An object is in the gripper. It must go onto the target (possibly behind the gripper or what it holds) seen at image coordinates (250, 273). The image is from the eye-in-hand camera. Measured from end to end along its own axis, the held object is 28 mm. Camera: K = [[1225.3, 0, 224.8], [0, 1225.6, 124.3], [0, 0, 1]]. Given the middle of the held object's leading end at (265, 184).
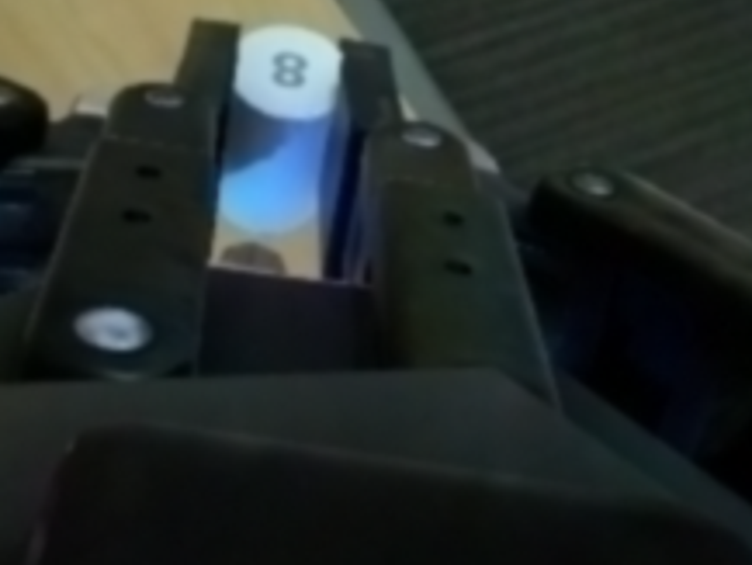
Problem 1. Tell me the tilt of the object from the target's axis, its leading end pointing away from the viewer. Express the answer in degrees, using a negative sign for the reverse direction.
0.8
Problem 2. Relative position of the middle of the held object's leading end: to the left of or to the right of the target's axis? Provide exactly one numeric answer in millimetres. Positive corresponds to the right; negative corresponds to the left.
0
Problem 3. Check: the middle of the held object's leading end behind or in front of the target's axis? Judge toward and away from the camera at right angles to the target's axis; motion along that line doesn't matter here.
In front
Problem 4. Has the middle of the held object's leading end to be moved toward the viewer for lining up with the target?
No
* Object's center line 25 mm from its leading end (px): (286, 81)
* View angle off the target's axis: 32.0 degrees
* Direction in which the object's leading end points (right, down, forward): [-0.09, 0.61, 0.79]
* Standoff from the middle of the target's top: 31 mm
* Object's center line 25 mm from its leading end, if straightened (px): (284, 79)
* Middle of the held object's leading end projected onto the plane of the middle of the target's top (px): (246, 287)
